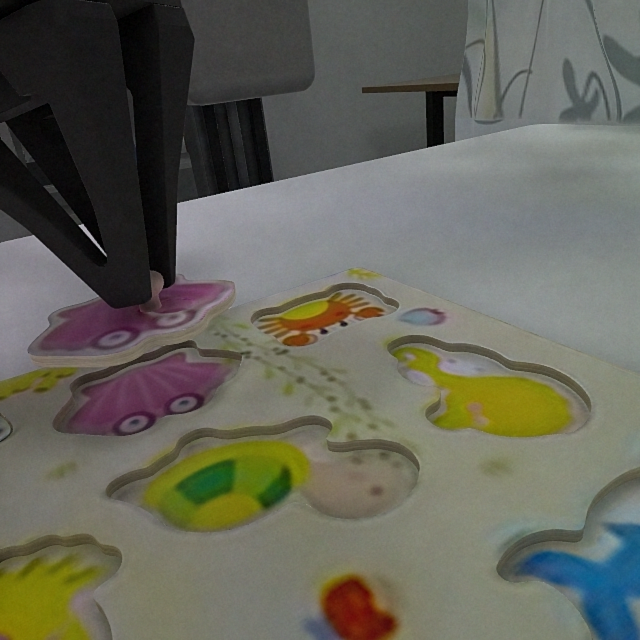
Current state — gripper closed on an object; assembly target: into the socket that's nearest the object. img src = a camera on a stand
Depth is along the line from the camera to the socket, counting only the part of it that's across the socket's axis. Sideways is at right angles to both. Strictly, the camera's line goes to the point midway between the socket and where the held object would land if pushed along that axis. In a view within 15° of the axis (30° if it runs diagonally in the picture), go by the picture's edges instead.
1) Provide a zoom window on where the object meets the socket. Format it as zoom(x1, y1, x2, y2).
zoom(30, 200, 370, 540)
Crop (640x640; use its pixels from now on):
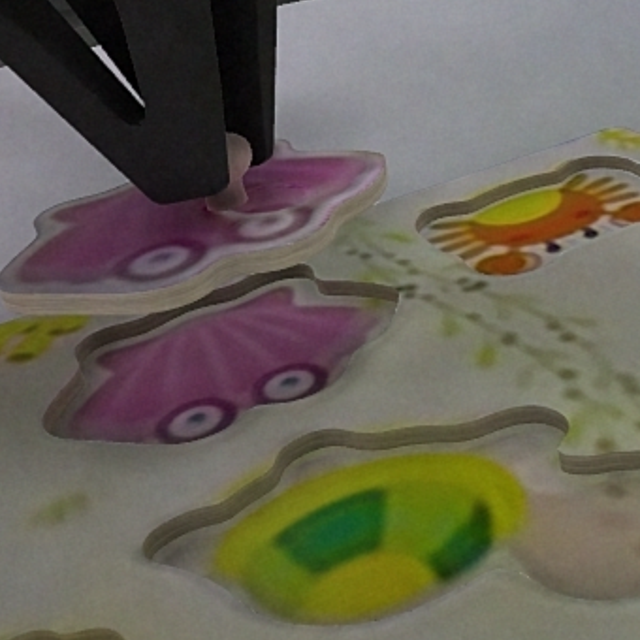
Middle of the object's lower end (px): [207, 227]
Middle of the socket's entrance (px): [230, 347]
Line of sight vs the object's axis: 68°
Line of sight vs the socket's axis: 61°
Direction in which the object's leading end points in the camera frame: [0.12, 0.89, 0.43]
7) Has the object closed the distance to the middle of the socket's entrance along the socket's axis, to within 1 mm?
No
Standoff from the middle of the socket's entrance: 27.1 mm
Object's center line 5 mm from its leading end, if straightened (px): [200, 201]
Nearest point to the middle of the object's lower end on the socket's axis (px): [191, 218]
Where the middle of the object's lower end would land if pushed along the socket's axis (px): [246, 358]
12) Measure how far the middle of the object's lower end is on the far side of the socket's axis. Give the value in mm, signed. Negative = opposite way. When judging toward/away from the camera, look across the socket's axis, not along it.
-5.9
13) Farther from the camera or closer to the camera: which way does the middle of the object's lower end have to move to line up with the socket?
Farther
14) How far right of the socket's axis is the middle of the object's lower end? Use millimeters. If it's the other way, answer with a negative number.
2.2
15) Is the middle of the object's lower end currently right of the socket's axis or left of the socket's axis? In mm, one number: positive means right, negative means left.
2.2
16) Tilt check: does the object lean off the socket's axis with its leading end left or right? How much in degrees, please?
0°
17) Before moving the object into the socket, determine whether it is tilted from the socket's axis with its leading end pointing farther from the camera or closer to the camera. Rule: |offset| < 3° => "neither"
neither
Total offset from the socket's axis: 6.2 mm
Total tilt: 0°
